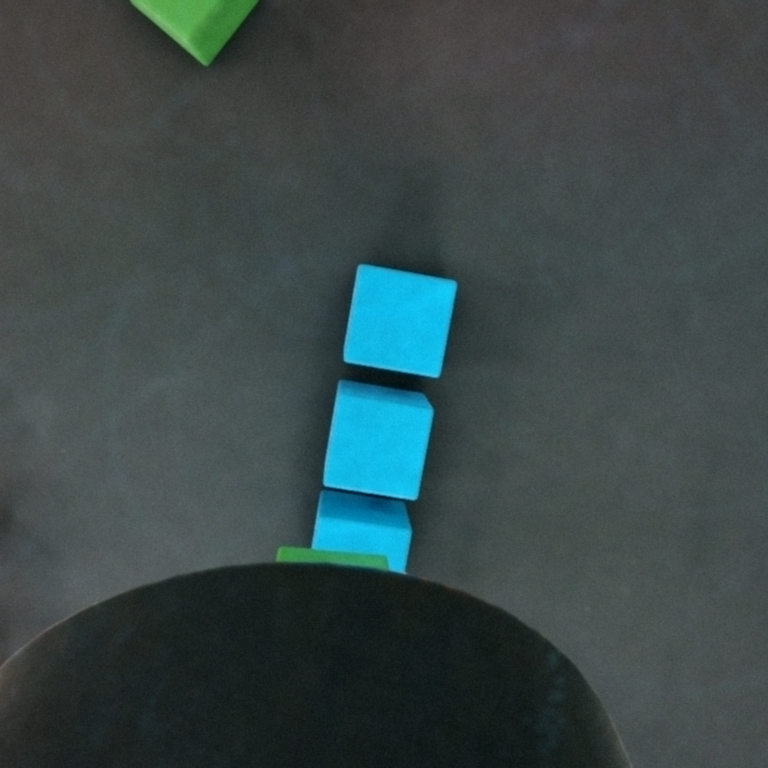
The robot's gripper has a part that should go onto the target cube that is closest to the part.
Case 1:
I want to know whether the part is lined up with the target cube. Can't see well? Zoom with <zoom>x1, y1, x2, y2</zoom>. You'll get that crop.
<zoom>140, 380, 450, 690</zoom>
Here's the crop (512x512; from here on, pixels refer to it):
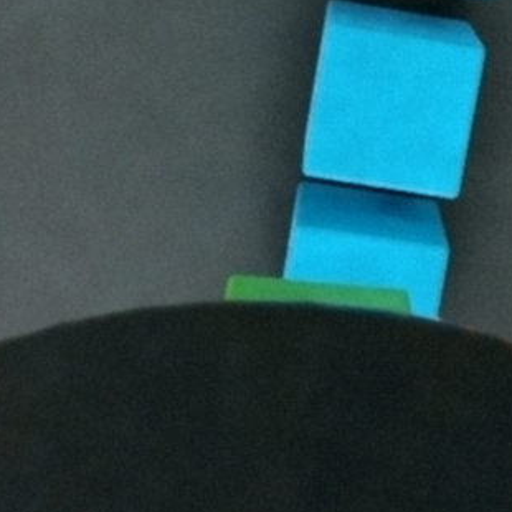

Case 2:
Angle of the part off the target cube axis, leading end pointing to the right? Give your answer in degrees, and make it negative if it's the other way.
0

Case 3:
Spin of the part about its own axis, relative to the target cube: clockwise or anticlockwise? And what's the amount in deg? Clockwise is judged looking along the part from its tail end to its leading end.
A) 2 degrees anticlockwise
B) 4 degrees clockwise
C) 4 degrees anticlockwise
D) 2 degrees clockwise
C

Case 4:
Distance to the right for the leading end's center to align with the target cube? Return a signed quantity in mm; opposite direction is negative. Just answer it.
8.7

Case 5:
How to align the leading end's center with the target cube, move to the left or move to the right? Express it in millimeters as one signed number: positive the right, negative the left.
8.7

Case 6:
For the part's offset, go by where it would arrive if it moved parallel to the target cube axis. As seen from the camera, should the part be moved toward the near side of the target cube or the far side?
far

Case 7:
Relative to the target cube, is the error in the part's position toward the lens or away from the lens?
Toward the lens

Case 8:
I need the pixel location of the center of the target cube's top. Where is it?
[360, 309]

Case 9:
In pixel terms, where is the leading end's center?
[311, 365]

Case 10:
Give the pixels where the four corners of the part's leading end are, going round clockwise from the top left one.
[230, 272], [409, 287], [391, 455], [214, 443]

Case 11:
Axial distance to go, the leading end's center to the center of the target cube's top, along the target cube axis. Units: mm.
30.5 mm

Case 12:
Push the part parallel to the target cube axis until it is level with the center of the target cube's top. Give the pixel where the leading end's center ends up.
[314, 297]
